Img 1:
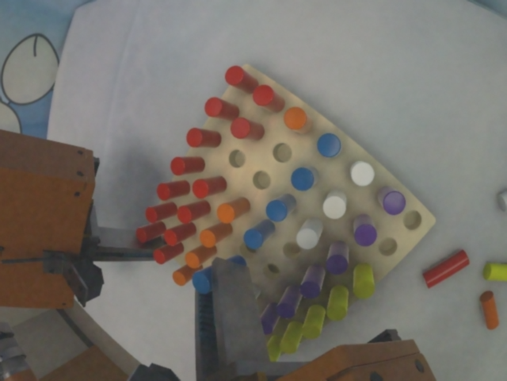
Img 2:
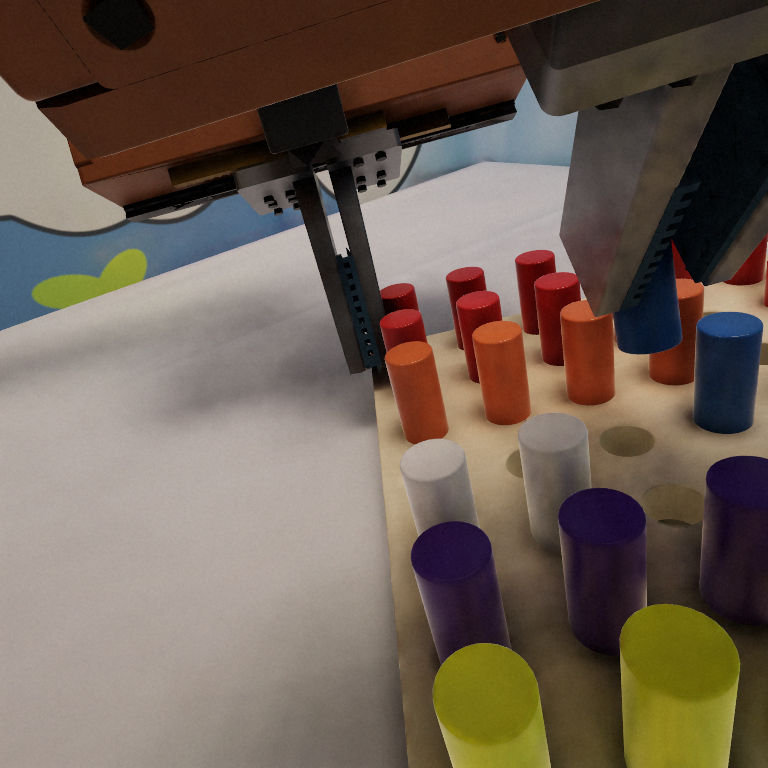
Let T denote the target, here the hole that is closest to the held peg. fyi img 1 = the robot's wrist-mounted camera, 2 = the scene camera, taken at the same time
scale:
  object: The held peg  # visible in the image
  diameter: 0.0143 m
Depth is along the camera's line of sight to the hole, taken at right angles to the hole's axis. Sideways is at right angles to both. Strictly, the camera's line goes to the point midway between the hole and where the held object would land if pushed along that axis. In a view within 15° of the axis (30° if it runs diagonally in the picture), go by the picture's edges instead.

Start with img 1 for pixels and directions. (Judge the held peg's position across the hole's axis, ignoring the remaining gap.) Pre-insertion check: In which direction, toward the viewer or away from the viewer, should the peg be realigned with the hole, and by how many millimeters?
Away from the viewer, 5.0 mm

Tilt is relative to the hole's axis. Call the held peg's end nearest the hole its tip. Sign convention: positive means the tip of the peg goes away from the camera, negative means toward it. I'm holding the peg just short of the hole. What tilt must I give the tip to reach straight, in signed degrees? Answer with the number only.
3.5

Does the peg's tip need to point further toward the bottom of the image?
No

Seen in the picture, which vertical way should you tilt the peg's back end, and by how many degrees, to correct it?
Down, 9.6°

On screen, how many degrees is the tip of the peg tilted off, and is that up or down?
9.6°, down
